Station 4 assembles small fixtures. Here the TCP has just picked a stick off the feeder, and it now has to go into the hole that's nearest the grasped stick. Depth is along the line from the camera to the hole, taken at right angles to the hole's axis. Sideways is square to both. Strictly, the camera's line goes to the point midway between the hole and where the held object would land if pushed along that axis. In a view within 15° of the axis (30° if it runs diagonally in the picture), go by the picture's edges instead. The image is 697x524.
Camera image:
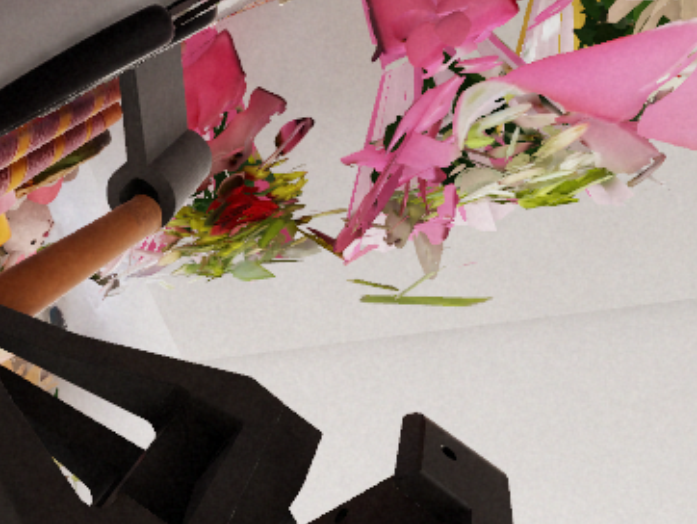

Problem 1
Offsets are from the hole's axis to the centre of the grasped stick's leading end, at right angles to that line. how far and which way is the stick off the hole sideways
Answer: 6.7 mm right
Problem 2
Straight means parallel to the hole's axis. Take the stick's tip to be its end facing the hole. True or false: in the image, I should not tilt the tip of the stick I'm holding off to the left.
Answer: False
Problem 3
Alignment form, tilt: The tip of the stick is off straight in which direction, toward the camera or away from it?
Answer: The tip is off straight by 4° away from the camera.
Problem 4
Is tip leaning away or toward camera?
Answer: away
